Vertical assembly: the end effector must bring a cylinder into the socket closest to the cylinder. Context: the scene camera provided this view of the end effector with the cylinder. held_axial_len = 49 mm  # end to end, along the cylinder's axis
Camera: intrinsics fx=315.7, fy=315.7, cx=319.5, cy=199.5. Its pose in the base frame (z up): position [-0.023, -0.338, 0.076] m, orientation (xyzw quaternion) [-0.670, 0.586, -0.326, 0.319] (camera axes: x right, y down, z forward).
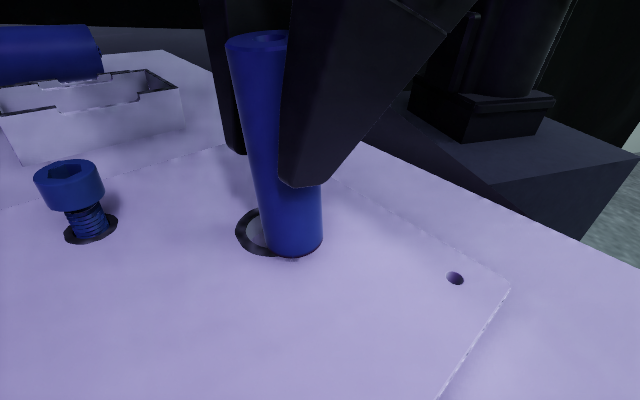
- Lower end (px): [294, 237]
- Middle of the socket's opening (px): [275, 227]
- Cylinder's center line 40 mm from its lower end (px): [275, 89]
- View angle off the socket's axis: 49 degrees
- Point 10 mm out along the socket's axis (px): [274, 199]
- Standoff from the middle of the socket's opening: 1.6 mm
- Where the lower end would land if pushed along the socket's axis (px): [294, 242]
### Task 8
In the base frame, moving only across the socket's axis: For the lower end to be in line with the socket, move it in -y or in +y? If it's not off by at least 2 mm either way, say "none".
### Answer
+y
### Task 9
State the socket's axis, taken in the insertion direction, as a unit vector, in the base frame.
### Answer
[0.00, 0.00, -1.00]
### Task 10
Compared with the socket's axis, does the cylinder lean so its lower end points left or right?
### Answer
Right
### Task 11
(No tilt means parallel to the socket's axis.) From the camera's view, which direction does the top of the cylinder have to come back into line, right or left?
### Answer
Right
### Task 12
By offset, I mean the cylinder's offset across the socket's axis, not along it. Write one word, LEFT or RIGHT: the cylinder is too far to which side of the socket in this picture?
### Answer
RIGHT
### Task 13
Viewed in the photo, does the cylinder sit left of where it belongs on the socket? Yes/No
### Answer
No
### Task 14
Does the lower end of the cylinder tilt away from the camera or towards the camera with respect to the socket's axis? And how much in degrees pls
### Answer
Away, 2 degrees
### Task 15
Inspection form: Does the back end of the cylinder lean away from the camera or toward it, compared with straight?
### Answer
The back end leans 2° toward the camera.
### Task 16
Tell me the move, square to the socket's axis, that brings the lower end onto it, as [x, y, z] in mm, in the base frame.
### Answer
[5.0, 6.4, 0.0]
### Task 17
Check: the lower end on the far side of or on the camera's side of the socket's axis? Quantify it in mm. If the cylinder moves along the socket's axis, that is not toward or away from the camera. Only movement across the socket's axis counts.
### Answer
Camera's side, 6.2 mm
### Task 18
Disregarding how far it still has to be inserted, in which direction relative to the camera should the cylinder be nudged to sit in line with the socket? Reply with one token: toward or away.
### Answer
away
